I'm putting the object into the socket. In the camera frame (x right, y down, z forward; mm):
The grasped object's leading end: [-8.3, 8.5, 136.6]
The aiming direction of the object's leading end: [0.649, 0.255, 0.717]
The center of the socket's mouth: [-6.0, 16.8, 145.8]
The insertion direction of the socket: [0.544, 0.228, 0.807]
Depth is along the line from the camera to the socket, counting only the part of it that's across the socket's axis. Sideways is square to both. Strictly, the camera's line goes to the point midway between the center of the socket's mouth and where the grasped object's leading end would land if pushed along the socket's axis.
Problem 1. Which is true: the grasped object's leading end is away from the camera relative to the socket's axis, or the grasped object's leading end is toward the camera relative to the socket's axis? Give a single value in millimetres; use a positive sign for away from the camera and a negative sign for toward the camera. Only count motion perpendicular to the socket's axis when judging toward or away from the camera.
-2
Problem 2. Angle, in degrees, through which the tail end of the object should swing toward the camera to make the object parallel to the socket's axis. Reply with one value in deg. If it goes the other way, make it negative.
8
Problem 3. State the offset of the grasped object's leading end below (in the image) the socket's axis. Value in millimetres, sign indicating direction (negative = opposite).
-6
